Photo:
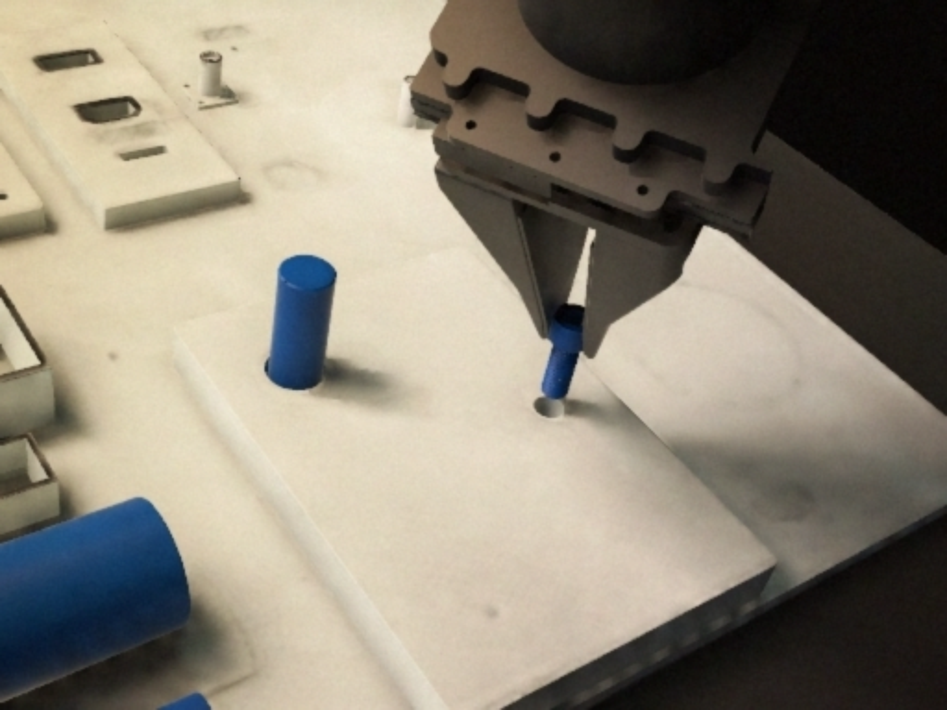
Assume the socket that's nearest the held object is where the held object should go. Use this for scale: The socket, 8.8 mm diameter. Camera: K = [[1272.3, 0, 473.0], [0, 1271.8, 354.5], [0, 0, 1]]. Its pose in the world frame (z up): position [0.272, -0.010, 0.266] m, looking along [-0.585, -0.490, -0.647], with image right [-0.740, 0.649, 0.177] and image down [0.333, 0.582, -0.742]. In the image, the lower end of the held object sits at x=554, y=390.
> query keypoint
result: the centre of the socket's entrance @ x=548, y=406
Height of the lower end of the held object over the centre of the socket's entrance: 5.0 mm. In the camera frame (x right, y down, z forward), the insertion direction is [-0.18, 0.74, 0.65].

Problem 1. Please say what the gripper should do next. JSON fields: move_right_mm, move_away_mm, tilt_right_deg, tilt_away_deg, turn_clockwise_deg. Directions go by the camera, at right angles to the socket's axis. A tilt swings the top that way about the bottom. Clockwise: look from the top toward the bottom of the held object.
{"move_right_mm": -0.1, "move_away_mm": -2.1, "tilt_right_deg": 0, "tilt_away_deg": 1, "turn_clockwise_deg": 0}
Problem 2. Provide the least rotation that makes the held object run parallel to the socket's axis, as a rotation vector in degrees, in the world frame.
[0, -1, 0]
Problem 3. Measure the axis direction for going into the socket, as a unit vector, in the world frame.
[0.00, 0.00, -1.00]
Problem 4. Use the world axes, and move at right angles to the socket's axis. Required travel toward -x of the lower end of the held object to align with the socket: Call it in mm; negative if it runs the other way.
-1.8
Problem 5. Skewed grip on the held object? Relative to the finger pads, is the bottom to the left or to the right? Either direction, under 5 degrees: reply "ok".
ok
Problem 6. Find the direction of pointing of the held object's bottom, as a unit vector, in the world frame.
[-0.01, 0.00, -1.00]
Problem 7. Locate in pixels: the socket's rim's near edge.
x=545, y=416
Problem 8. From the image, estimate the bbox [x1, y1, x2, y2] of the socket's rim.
[533, 396, 563, 417]
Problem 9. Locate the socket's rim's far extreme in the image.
x=551, y=397
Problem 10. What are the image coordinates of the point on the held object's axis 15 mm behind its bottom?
x=565, y=351
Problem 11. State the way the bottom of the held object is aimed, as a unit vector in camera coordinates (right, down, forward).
[-0.17, 0.74, 0.66]
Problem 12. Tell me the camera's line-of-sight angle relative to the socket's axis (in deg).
48
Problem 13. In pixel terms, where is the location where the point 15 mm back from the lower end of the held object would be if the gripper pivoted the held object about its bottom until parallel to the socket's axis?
x=565, y=351
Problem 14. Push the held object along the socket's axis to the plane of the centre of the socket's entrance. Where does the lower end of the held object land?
x=550, y=402
